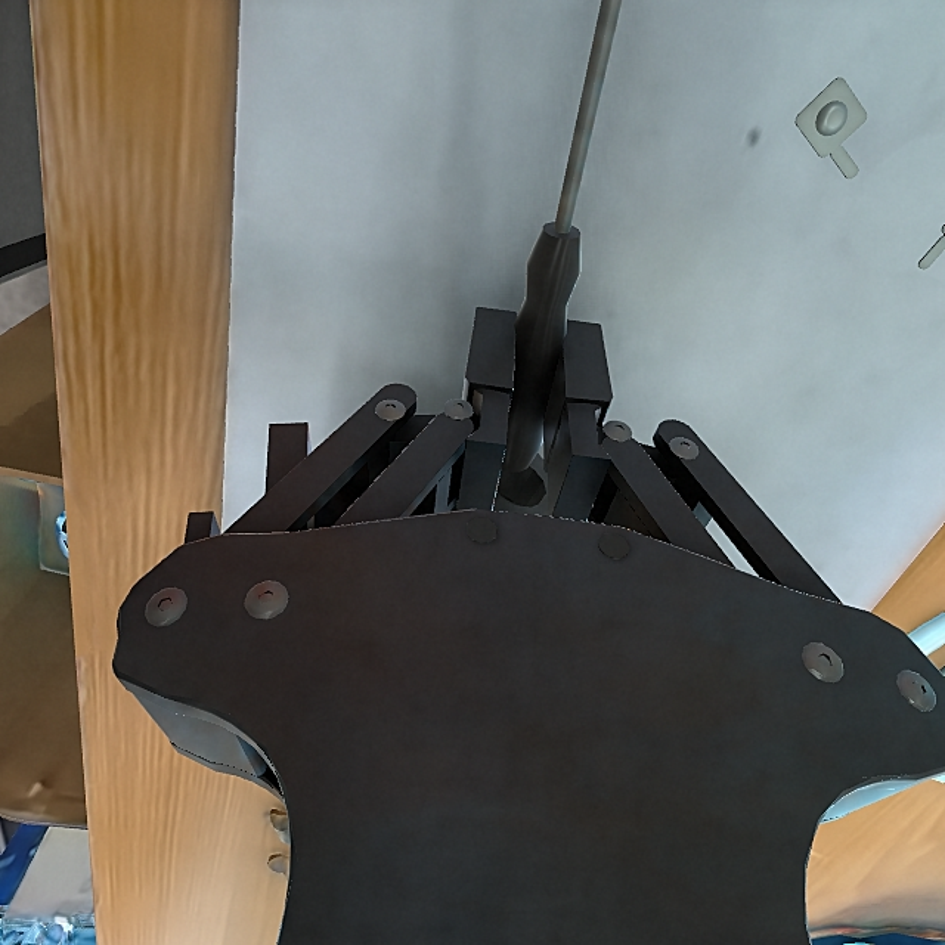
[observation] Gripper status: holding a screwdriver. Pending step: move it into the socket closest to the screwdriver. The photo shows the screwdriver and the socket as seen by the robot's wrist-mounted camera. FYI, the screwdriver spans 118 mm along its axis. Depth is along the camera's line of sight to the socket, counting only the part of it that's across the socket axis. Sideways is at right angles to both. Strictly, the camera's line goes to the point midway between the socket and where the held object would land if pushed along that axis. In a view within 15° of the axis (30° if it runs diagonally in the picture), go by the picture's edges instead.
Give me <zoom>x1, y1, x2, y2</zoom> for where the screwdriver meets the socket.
<zoom>410, 300, 640, 530</zoom>
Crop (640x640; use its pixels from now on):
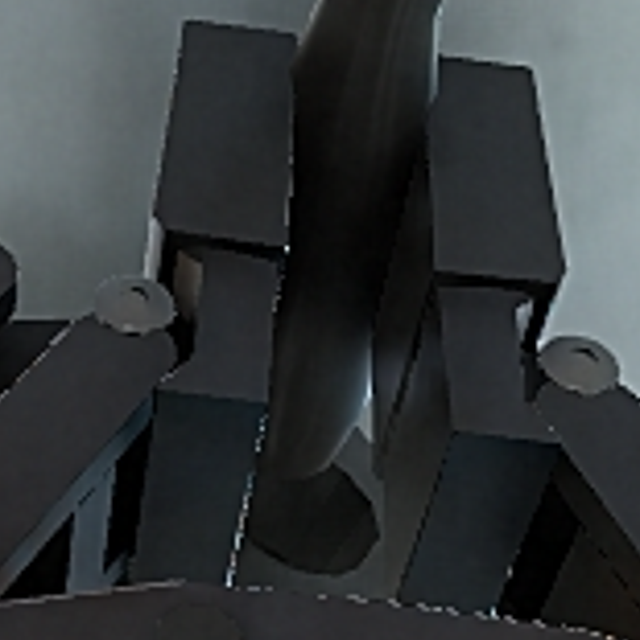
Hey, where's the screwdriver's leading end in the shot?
x=281, y=451
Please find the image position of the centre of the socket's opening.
x=301, y=507
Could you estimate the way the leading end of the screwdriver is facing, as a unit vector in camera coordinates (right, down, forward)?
[-0.11, 0.70, 0.71]
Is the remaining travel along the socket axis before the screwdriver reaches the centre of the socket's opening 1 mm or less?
Yes
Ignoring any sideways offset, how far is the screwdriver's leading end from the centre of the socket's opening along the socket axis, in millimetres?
0.7 mm
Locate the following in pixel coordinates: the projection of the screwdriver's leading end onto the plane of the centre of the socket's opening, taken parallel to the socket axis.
x=277, y=457
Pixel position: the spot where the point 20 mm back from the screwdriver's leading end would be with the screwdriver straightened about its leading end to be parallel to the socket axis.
x=400, y=260
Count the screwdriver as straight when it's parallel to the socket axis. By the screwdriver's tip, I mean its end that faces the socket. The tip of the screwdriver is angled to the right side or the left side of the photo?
It is angled to the right side.
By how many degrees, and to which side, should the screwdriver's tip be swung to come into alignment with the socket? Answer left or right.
14 degrees, left
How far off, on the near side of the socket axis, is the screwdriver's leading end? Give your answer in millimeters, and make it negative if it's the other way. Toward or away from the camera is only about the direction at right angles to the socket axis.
-3.4
